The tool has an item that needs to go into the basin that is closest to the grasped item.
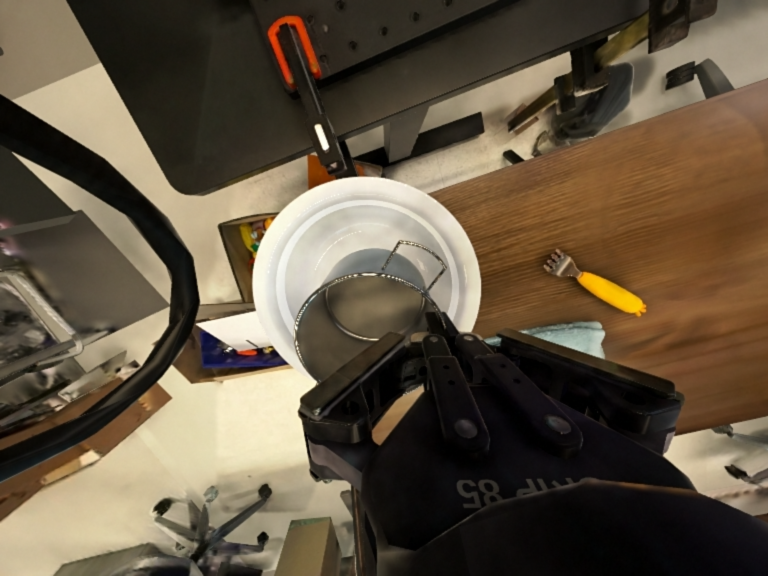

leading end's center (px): (375, 298)
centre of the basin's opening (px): (366, 297)
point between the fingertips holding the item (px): (434, 323)
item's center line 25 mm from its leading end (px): (373, 312)
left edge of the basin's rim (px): (258, 280)
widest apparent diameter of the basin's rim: 214 px
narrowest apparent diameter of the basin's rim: 202 px
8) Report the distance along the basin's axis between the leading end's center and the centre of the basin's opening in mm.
Hard to tell from this far: probably 0 to 21 mm. A closer look would settle it.
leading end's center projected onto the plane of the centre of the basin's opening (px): (375, 294)
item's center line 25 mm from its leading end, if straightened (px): (373, 309)
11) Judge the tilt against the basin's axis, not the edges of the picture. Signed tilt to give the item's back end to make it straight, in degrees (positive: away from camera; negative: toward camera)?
-6°
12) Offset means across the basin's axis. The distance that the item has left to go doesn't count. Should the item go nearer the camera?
No
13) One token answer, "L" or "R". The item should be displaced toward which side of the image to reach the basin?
L
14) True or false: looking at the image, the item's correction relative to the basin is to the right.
False
